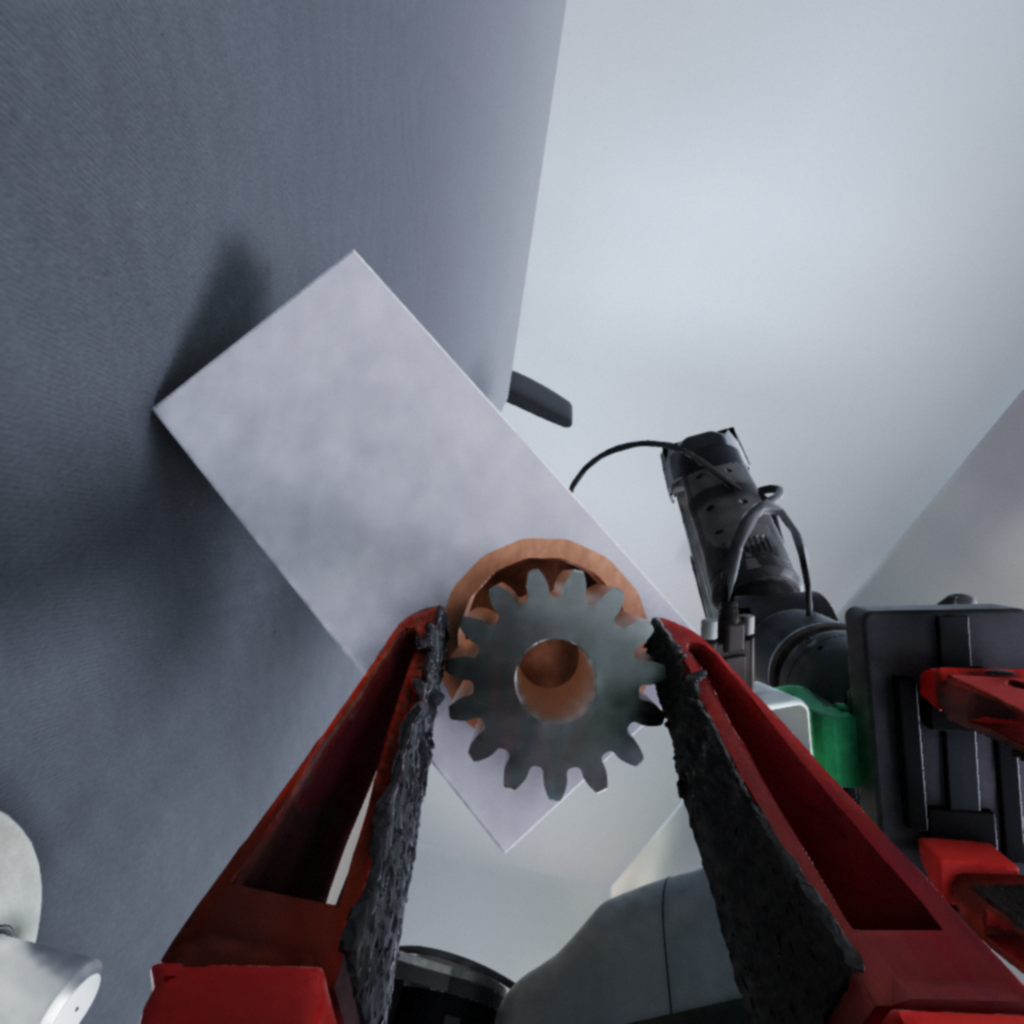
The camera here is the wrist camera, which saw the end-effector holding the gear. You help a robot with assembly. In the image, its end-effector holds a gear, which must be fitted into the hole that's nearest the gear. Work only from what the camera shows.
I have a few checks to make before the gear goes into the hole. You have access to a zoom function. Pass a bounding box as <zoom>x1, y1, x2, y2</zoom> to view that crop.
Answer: <zoom>330, 490, 690, 850</zoom>
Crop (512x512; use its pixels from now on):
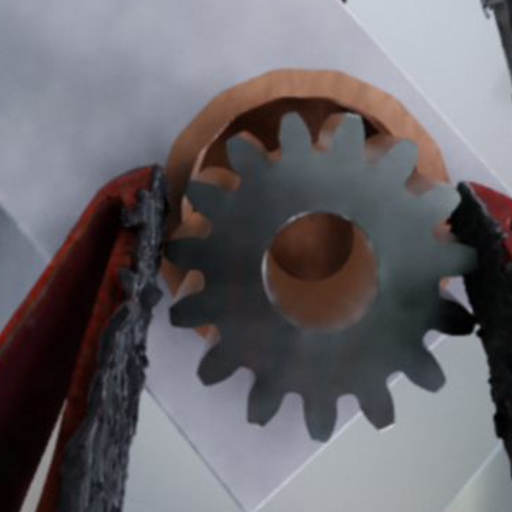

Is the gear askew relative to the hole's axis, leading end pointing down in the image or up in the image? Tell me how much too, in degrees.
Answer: down, 1.5°

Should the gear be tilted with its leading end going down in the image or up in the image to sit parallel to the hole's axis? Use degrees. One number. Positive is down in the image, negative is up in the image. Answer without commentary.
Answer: -1.5

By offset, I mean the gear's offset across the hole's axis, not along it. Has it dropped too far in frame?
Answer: Yes

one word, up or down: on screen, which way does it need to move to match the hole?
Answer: up

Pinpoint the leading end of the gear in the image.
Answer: [310, 235]

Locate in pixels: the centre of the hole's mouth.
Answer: [305, 219]

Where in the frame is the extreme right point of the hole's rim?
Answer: [430, 220]

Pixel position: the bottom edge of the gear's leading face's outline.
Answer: [311, 366]

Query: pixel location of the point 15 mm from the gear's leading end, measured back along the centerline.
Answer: [316, 254]

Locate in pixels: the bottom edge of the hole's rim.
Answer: [306, 350]

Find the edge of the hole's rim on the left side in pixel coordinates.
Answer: [180, 219]

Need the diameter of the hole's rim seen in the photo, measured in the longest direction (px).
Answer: 254 px

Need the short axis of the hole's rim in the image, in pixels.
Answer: 246 px

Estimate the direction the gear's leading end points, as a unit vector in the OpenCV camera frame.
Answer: [0.02, 0.14, 0.99]

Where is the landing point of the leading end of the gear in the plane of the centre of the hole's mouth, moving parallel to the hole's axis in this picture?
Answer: [309, 233]
